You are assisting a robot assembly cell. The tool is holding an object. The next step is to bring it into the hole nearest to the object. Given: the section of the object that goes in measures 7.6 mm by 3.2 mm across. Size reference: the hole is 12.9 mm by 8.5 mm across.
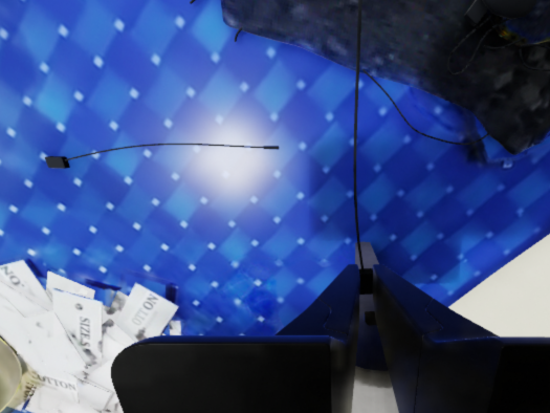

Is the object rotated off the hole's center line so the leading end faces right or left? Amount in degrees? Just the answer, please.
4° left
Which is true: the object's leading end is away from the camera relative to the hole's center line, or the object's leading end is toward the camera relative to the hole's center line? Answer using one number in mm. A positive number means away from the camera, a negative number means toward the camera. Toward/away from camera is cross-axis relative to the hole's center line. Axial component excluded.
2.5
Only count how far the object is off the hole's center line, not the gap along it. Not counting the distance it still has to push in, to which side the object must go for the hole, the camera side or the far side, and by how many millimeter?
To the camera side, 2.5 mm.
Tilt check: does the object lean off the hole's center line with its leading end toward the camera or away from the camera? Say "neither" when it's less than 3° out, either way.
Away
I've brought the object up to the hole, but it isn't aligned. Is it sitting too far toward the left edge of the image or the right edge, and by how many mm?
The left edge, 5.4 mm
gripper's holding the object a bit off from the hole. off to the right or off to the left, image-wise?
to the left
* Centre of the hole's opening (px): (378, 317)
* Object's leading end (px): (364, 292)
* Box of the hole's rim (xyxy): [362, 310, 395, 325]
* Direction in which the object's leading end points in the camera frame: [0.02, 0.88, 0.48]
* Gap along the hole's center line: 10.8 mm
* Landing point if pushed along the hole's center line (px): (365, 313)
